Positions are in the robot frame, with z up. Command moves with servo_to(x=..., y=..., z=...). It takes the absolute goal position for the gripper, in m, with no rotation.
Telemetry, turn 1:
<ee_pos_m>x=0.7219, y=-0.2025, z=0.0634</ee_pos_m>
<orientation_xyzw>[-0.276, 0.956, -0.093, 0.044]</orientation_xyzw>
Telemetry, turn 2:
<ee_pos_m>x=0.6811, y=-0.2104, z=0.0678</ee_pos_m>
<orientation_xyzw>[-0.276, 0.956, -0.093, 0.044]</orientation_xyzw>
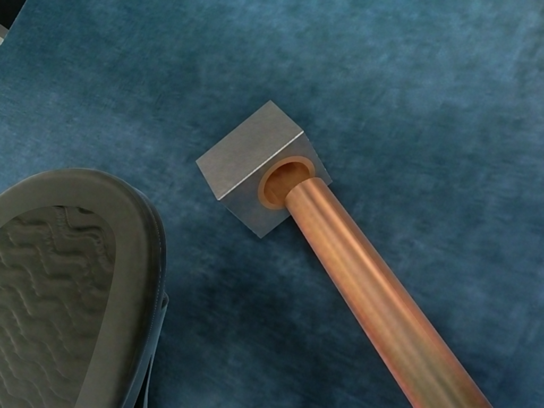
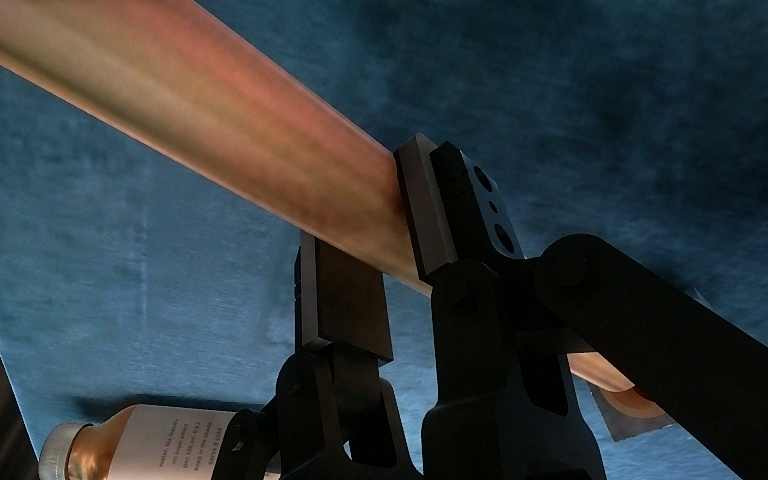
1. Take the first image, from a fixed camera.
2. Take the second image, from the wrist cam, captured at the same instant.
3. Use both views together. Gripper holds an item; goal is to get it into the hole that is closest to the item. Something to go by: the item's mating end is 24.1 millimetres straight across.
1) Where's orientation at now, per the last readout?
[-0.276, 0.956, -0.093, 0.044]
